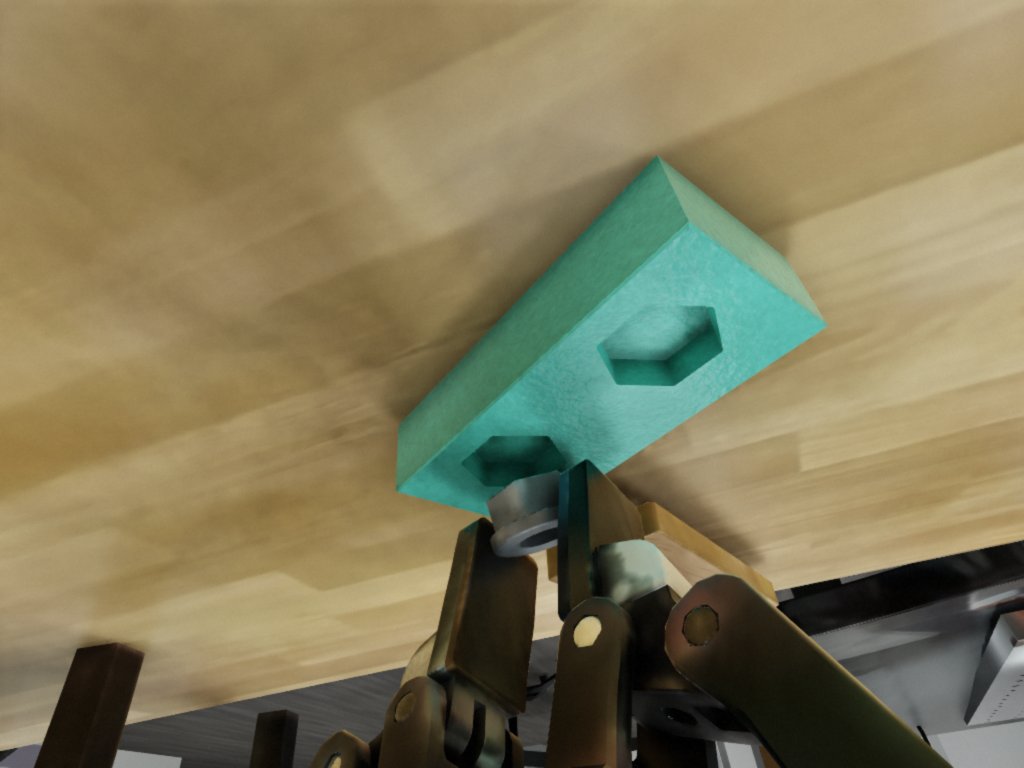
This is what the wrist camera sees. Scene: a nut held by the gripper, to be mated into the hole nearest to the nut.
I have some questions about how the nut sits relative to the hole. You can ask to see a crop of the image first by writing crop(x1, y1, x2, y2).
crop(420, 380, 670, 630)
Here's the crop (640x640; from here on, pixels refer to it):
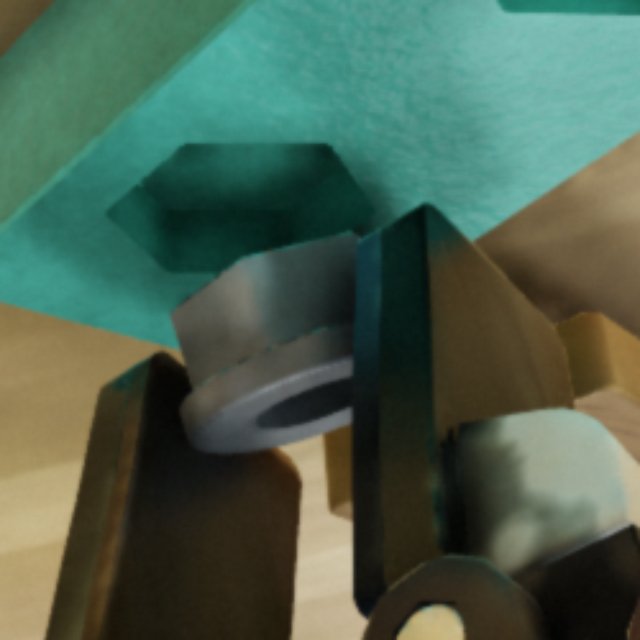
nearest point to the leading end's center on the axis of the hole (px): (247,254)
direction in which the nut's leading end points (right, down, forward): [-0.30, -0.83, 0.48]
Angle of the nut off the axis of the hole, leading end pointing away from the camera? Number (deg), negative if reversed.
-11
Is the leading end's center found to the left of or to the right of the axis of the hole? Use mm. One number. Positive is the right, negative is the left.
3
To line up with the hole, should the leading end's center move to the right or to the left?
left
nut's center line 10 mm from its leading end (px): (313,385)
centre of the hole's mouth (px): (242,212)
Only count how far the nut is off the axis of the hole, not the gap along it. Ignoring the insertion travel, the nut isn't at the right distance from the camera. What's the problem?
It's too far from the camera.
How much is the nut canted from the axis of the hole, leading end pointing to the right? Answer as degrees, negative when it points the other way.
-12
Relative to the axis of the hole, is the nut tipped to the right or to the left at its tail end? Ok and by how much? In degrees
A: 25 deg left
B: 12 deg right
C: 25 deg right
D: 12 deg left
B
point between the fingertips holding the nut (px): (326,353)
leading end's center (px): (278,282)
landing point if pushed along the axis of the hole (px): (273,241)
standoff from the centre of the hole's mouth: 4 mm
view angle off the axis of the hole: 58 deg
